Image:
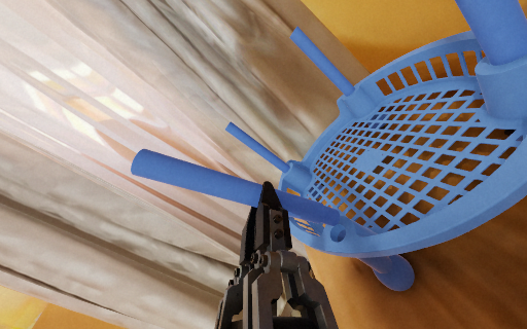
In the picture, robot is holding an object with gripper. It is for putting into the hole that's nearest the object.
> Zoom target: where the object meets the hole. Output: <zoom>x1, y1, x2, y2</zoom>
<zoom>260, 160, 370, 270</zoom>
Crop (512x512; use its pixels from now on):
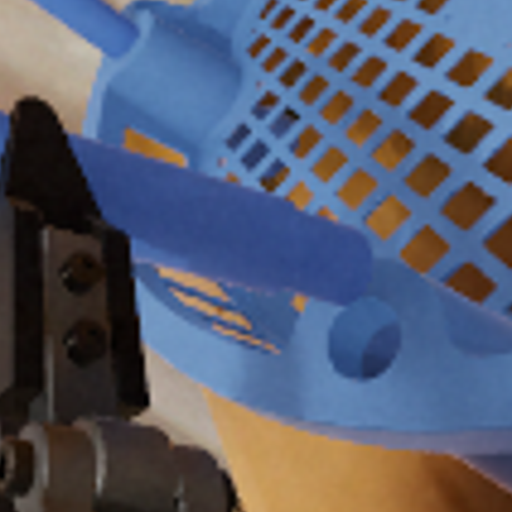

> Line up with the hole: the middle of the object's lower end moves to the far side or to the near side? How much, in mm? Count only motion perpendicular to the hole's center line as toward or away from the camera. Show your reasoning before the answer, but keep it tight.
Leading end at x=345, y=265, hole at x=362, y=338
Gap along the axis ≈ 11.9 mm
Pushed straight in, it lands at x=380, y=289
Its miss has a component of 11.0 px to the far side
Scale that way ≈ 3.79 px/mm
Offset = 11.0 / 3.79 = 2.9 mm
=> near side, 2.9 mm

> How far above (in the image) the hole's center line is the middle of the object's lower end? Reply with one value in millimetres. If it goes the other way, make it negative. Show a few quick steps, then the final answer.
Leading end at x=345, y=265, hole at x=362, y=338
Gap along the axis ≈ 11.9 mm
Pushed straight in, it lands at x=380, y=289
Its miss has a component of 50.5 px toward the top of the picture
Scale that way ≈ 4.39 px/mm
Offset = 50.5 / 4.39 = 11.5 mm
=> 11.5

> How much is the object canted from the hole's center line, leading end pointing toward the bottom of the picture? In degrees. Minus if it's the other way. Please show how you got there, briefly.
Leading end at x=345, y=265
50 mm back along its center line: x=153, y=210
If it were straight, that would be at x=184, y=152
The difference has a component of 65.9 px toward the bottom of the picture
At about 4.8 px/mm, that's 65.9 / 4.8 = 13.7 mm
Its tail end leans asin(13.7 / 50) = 16° that way, so its leading end points toward the top of the picture
=> -16

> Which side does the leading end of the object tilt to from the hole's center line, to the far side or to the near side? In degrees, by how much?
0°
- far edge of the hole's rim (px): x=334, y=317
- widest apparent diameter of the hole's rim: 84 px
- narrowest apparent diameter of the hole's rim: 71 px
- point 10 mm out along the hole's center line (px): x=332, y=318
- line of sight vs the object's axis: 48°
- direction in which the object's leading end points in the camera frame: [0.91, 0.32, 0.26]
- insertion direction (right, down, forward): [0.79, 0.56, 0.26]
